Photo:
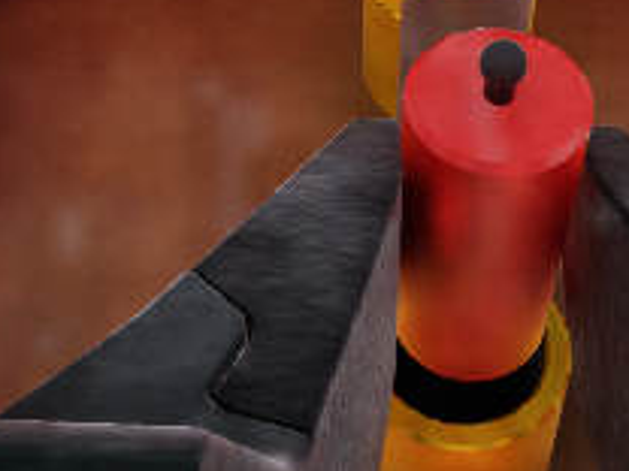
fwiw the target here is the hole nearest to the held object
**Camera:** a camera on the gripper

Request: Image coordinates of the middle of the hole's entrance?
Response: [460, 343]

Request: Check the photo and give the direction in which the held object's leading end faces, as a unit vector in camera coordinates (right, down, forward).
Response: [0.01, 0.68, 0.74]

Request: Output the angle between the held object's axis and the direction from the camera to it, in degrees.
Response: 30°

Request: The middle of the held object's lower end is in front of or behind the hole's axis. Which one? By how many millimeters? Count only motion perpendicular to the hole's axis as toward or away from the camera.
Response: Behind, 2.6 mm

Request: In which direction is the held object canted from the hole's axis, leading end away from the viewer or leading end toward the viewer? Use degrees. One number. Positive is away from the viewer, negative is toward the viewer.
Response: 0

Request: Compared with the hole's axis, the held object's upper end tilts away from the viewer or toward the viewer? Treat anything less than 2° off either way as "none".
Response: none

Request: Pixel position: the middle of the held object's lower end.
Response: [467, 313]

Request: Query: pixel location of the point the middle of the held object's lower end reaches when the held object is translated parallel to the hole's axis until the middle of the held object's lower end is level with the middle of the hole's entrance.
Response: [466, 318]

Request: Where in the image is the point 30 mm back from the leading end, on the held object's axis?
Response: [496, 110]

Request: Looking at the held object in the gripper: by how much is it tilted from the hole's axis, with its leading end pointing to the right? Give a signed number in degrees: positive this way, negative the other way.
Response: -1

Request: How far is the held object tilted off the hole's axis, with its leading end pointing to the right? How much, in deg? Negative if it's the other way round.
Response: -1
